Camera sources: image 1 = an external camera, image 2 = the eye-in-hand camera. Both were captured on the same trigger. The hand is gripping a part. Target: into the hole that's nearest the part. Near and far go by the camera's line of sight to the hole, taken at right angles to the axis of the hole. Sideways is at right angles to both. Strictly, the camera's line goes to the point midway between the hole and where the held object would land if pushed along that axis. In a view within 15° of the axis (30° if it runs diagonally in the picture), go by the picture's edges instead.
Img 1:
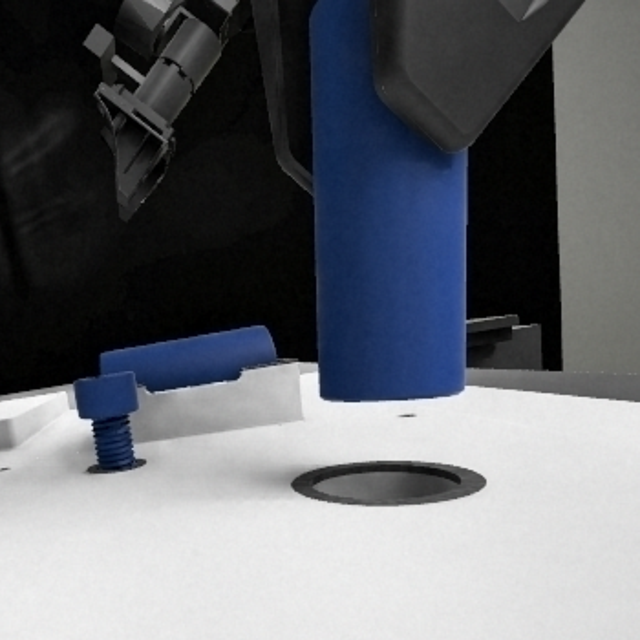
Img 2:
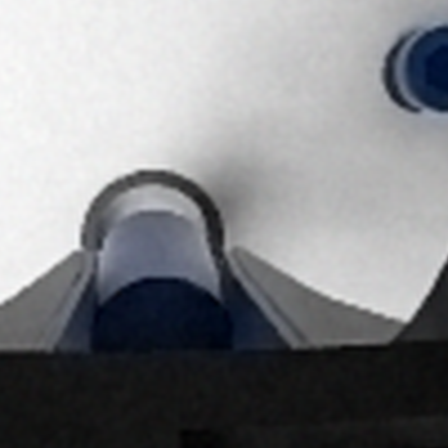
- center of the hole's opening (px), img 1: [380, 480]
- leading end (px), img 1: [387, 396]
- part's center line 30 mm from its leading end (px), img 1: [385, 159]
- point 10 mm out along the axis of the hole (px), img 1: [374, 407]
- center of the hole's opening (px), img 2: [152, 239]
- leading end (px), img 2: [155, 261]
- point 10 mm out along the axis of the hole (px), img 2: [152, 245]
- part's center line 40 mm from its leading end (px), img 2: [160, 326]
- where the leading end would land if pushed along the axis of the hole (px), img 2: [154, 254]
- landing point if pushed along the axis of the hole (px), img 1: [393, 476]

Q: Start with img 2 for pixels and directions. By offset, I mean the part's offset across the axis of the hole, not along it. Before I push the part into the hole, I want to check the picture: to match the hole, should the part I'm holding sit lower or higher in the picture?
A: higher

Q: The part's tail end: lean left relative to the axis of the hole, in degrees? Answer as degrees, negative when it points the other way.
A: 0

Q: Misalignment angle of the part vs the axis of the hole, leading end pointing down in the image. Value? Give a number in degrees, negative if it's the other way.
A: -5

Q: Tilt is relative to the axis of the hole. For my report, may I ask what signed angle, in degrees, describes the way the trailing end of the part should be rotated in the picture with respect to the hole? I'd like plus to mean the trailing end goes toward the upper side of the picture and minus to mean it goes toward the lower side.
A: +5°

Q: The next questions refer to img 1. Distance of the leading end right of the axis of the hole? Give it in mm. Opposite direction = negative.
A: +1.6

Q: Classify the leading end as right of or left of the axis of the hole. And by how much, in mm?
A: right, 1.6 mm
